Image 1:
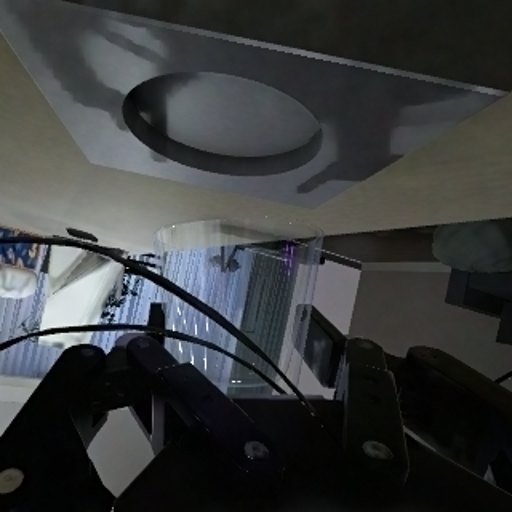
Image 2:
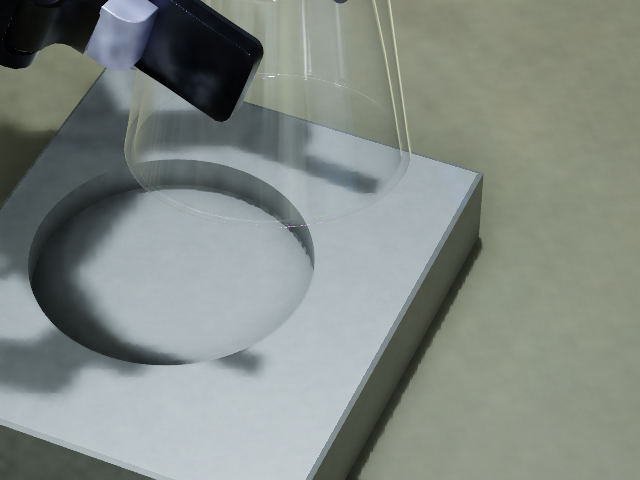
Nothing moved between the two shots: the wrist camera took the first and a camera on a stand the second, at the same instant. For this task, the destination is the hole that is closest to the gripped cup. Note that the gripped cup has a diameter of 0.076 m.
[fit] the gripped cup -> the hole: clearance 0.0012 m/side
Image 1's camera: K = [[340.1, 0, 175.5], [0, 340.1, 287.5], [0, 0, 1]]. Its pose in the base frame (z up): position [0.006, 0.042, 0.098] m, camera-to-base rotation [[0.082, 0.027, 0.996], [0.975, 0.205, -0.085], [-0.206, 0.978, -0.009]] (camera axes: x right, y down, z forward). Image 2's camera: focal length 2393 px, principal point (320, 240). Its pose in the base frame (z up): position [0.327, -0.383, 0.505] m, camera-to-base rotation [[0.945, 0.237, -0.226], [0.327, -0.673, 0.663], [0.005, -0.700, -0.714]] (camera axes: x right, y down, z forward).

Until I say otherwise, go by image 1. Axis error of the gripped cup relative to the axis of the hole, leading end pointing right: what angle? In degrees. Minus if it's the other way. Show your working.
Leading end at (234, 238)
50 mm back along its center line: (233, 347)
If it were straight, that would be at (212, 344)
The difference has a component of 20.6 px right
At about 2.21 px/mm, that's 20.6 / 2.21 = 9.3 mm
Its tail end leans asin(9.3 / 50) = 11° that way, so its leading end points left
So: -11
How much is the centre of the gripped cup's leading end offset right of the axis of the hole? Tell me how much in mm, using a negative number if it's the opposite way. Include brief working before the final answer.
Leading end at (234, 238), hole at (218, 137)
Gap along the axis ≈ 34.3 mm
Pushed straight in, it lands at (249, 166)
Its miss has a component of 36.1 px right
Scale that way ≈ 2.32 px/mm
Offset = 36.1 / 2.32 = 15.6 mm
So: 15.6
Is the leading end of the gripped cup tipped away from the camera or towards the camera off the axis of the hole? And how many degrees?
Away, 3°
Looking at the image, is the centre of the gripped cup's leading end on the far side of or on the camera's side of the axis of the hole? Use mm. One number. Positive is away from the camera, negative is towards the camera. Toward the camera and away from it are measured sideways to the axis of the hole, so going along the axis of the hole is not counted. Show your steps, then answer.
Image 1: leading end at (234, 238), hole at (218, 137)
Image 2: leading end at (268, 148), hole at (171, 258)
Let g be the gap along the axis, d the offset away from image 1's camera, and s the offset to the right in image 1
s ≈ 15.6 mm
In image 1 it looks 40.4 mm out along the axis: 0.91 g + 0.42 d - 0.02 s = 40.4
In image 2 it looks 27.2 mm across the axis (right is positive): 0.92 d + 0.4 s = 27.2
Solving: g = 34.2 mm, d = 22.8 mm
So: 22.8
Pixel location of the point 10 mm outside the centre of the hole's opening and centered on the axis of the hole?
(213, 162)
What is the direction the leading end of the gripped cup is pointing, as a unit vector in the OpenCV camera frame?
[0.02, -1.00, 0.07]
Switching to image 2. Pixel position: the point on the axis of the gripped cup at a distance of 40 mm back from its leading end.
(269, 16)
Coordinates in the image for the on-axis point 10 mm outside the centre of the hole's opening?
(170, 232)
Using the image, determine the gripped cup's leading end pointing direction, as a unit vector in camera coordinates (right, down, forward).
[-0.02, 0.82, 0.57]
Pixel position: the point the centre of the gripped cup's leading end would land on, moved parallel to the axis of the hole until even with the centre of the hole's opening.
(269, 239)
